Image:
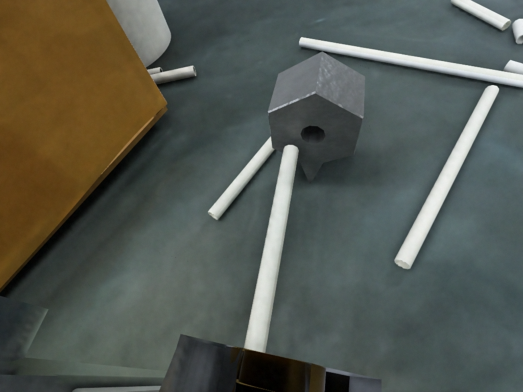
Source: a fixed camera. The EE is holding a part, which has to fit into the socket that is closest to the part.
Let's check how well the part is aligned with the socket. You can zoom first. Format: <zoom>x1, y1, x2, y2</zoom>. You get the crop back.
<zoom>250, 100, 360, 210</zoom>
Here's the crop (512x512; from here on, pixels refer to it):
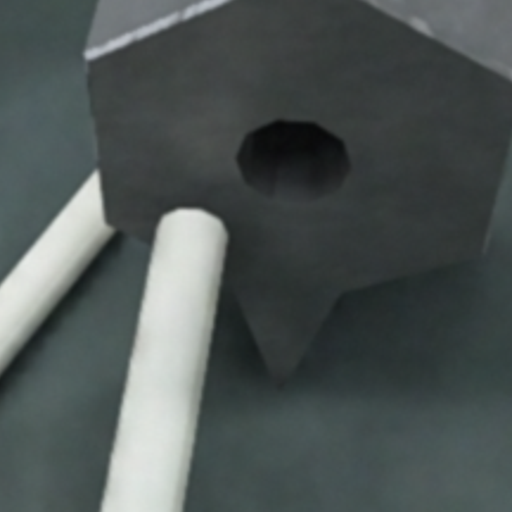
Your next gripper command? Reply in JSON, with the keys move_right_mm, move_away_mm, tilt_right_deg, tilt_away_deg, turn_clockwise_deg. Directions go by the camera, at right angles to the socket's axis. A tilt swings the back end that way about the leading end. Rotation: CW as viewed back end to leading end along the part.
{"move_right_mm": 6.5, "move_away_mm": -4.6, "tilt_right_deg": -1, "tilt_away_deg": -1, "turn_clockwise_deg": 0}
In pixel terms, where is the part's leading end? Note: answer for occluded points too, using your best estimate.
(192, 232)
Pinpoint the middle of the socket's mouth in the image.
(292, 162)
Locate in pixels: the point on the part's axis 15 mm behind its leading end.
(162, 398)
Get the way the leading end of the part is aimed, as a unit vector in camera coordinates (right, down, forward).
[0.19, -0.85, 0.49]
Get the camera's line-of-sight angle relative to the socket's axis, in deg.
46
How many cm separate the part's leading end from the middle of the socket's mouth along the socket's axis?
0.4 cm
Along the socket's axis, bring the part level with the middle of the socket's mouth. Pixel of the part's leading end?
(200, 192)
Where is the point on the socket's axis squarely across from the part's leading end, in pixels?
(286, 204)
